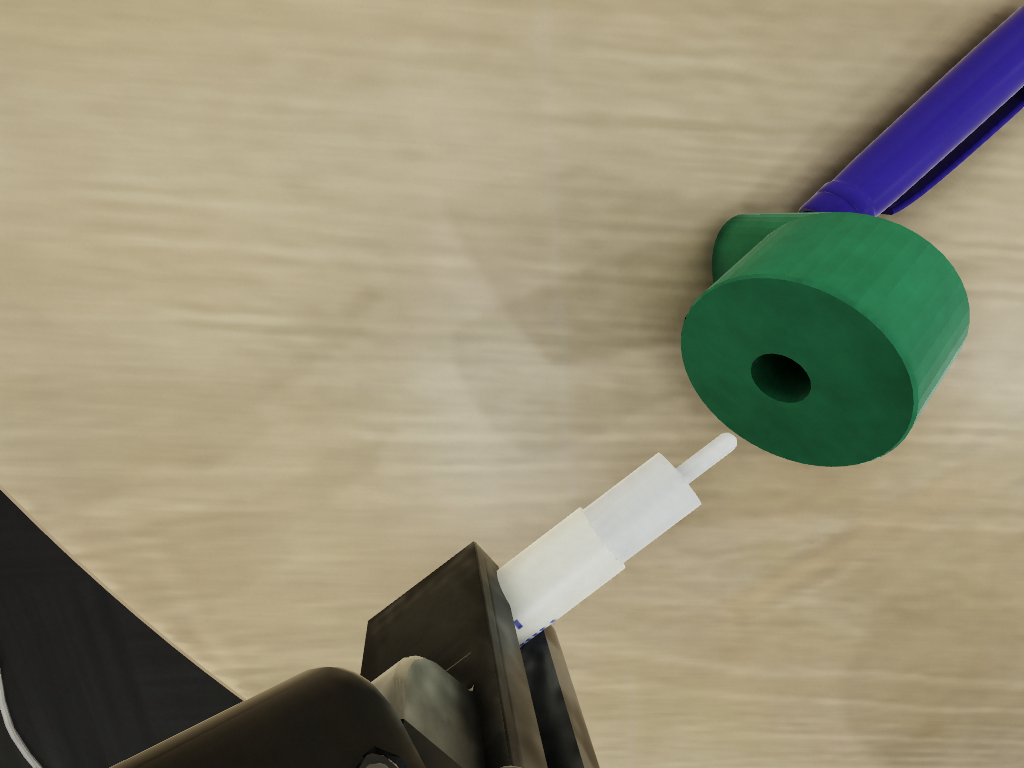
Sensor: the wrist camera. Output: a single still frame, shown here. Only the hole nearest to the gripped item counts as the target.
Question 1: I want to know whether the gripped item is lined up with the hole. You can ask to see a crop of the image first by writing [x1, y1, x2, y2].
[430, 230, 880, 680]
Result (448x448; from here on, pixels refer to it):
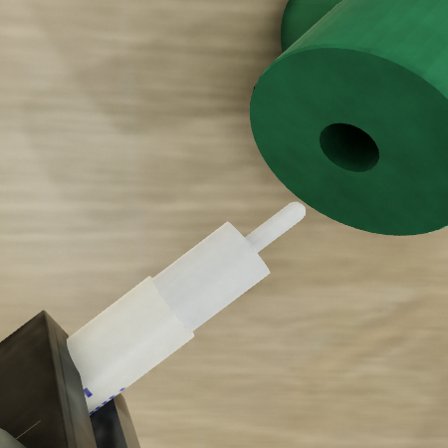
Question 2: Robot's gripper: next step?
Swing the gripped item's back end 11.4° right and 25.2° towards the camera, pivoting on its leading end. Move the gripped item 0.05 cm left and 0.41 cm away from the camera. Then push it straight in.
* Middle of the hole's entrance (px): (348, 147)
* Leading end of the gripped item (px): (303, 205)
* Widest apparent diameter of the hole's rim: 63 px
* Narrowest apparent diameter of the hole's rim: 43 px
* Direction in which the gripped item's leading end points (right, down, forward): [0.79, -0.61, -0.04]
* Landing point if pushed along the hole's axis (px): (362, 136)
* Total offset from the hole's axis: 0.41 cm
